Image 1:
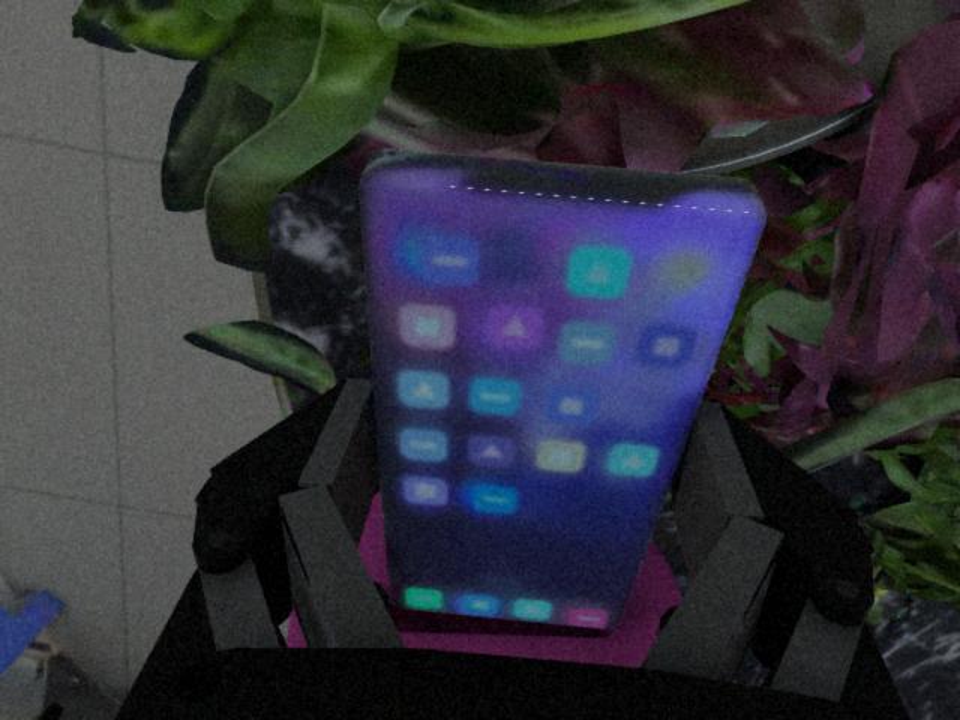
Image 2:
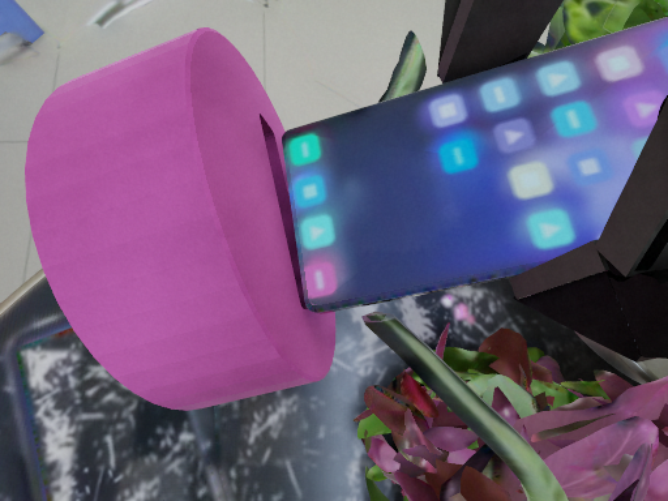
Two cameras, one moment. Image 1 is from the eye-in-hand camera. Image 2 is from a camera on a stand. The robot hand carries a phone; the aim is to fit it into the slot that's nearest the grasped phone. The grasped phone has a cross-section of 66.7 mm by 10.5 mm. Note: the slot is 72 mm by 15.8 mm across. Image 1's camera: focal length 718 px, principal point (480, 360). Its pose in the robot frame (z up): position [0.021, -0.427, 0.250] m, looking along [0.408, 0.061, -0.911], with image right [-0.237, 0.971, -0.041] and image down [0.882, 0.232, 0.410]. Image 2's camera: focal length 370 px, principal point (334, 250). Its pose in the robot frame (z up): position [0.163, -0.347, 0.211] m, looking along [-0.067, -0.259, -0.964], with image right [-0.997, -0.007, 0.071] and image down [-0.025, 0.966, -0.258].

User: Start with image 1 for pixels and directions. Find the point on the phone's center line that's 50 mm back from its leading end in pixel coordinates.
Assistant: (518, 500)
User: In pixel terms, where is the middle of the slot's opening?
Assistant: (487, 609)
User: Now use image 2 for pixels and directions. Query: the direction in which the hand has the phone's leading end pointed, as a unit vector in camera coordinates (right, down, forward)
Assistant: [-0.96, 0.22, 0.19]
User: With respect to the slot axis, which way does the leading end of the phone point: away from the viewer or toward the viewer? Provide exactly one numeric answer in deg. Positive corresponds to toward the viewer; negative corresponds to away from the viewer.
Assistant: -3
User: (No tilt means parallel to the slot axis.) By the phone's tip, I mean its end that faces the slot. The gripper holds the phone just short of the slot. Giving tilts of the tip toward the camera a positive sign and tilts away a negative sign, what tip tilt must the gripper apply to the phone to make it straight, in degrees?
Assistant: +3°
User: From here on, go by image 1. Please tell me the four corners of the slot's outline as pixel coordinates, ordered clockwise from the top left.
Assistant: (370, 582), (607, 588), (613, 638), (362, 630)
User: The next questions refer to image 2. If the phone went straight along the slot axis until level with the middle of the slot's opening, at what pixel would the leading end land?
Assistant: (289, 222)
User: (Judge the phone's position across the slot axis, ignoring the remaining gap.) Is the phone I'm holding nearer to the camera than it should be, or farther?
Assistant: It's nearer than it should be.
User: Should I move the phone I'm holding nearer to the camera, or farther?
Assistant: I should move it farther.
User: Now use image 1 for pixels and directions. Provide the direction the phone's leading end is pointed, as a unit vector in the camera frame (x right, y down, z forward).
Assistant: [-0.05, 0.74, 0.67]
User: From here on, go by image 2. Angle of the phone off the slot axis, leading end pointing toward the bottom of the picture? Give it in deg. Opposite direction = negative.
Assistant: -3
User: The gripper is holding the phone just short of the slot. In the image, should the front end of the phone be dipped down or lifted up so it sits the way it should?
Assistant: down
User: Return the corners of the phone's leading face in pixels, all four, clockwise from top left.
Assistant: (279, 132), (289, 146), (313, 313), (304, 311)
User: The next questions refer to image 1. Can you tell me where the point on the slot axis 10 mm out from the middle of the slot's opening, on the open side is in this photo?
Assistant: (487, 590)
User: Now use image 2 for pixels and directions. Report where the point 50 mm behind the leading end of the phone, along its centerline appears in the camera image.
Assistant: (440, 184)
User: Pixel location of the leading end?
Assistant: (295, 220)
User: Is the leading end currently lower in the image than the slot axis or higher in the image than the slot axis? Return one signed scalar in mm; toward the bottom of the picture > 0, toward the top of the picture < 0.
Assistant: 4
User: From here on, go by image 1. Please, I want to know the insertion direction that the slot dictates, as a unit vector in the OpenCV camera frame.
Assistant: [0.02, 0.76, 0.65]
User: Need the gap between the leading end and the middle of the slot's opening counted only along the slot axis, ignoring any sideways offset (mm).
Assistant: 3 mm
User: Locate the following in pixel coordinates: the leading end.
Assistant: (503, 604)
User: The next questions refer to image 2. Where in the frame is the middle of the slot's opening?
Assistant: (286, 209)
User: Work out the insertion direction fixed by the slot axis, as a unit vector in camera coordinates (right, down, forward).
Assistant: [-0.95, 0.27, 0.15]
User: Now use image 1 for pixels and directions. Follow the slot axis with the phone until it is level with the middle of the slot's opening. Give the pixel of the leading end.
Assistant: (503, 609)
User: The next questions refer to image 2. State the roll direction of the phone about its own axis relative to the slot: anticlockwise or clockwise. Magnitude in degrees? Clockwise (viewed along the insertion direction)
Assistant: Clockwise, 2°
